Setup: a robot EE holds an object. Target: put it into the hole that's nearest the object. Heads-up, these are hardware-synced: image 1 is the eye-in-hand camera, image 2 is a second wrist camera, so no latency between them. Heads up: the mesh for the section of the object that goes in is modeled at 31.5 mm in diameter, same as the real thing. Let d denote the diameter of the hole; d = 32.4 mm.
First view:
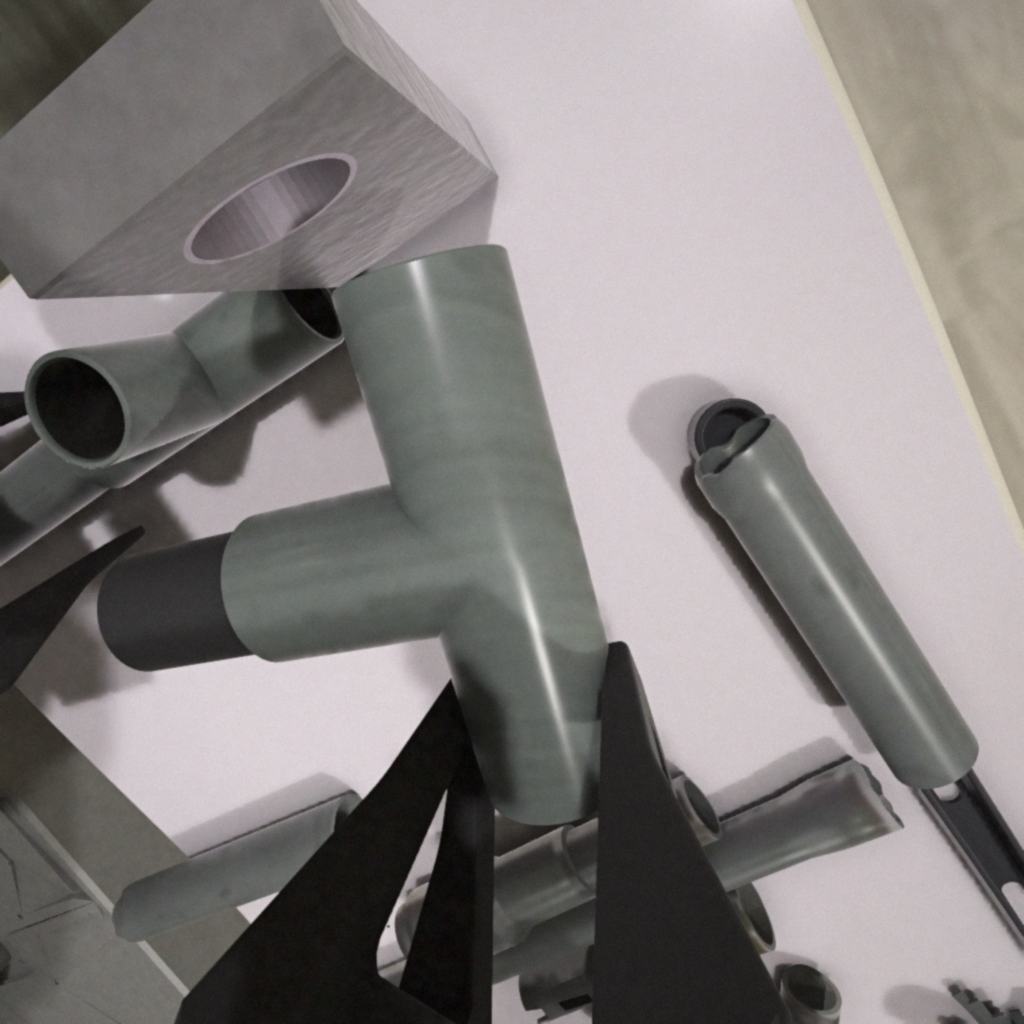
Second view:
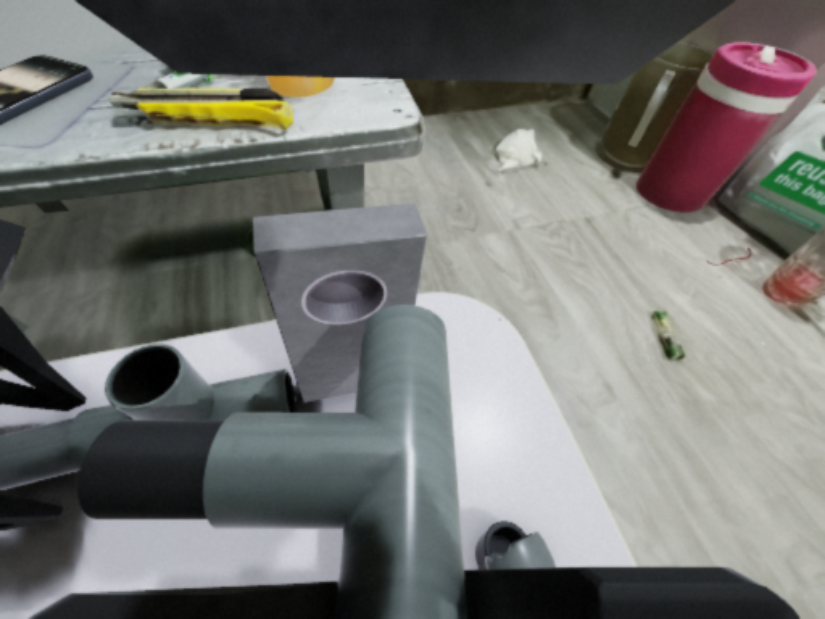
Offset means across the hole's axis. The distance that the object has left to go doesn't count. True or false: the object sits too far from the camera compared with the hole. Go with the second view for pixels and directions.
False
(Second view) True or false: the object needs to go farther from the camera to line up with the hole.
True
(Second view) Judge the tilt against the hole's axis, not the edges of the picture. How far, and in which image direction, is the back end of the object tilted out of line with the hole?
14° to the left
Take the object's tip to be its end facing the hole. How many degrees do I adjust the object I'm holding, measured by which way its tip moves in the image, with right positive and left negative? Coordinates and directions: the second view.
-14°
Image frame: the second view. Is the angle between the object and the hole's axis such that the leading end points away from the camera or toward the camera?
Away
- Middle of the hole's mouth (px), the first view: [273, 211]
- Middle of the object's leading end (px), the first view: [419, 271]
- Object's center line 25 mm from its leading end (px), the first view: [458, 411]
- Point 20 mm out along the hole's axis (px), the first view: [334, 310]
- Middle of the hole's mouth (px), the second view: [345, 299]
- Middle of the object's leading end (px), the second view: [404, 331]
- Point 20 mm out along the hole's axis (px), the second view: [353, 339]
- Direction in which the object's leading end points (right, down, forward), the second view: [0.00, -0.76, 0.65]
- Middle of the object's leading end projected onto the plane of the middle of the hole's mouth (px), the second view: [391, 284]
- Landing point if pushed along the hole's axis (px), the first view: [345, 144]
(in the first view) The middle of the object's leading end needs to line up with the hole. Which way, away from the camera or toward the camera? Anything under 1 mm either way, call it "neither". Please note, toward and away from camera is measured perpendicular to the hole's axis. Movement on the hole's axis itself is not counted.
Away
